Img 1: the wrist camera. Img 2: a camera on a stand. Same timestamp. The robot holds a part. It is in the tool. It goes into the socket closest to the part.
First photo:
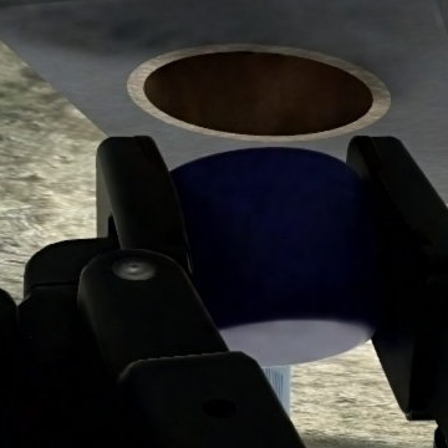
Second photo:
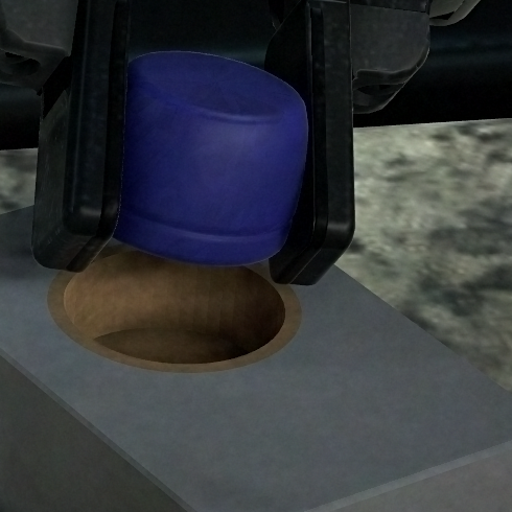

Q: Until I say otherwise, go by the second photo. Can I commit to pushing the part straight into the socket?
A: No. Swing the part's rear end 7° left and 7° towards the camera, pivoting on its leading end. Then slide it straight in.
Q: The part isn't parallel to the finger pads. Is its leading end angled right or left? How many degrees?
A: 1° left
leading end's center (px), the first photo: (251, 184)
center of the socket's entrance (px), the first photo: (256, 97)
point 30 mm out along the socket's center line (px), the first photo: (244, 303)
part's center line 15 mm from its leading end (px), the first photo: (262, 288)
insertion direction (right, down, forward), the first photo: [0.12, -0.91, 0.39]
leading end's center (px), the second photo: (181, 228)
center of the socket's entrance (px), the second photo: (174, 305)
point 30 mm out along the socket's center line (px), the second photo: (190, 126)
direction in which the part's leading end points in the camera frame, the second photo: [-0.18, 0.90, 0.40]
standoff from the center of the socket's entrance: 13.2 mm
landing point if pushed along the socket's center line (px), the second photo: (175, 306)
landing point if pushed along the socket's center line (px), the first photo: (256, 97)
